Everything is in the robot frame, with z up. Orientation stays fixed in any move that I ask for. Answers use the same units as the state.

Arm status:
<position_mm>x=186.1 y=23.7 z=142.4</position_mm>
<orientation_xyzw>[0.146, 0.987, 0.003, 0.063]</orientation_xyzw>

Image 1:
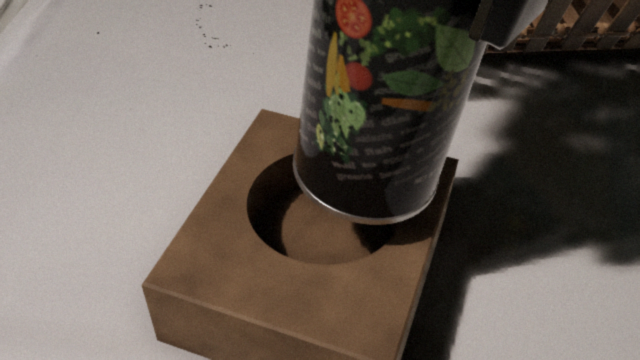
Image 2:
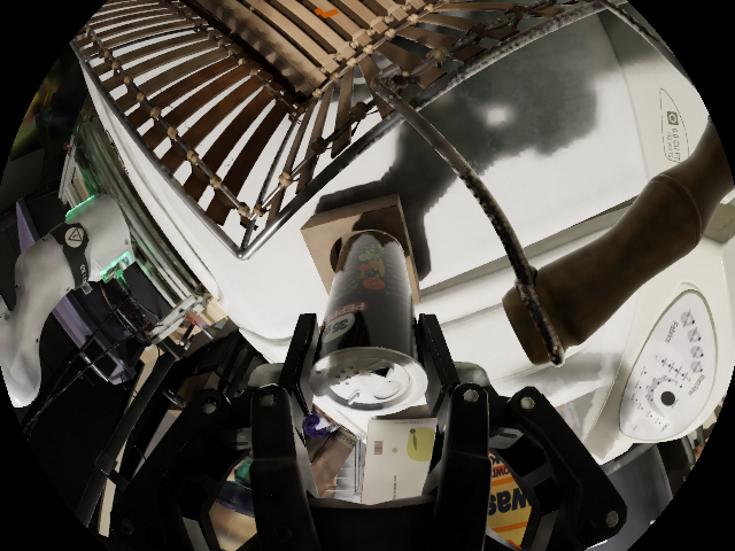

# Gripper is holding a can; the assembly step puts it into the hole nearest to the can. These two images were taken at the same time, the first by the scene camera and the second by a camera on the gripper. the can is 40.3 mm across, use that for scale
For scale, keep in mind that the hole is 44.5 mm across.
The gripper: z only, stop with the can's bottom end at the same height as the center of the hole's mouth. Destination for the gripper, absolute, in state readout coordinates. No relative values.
x=186.1 y=23.7 z=130.7

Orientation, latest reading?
[0.146, 0.987, 0.003, 0.063]
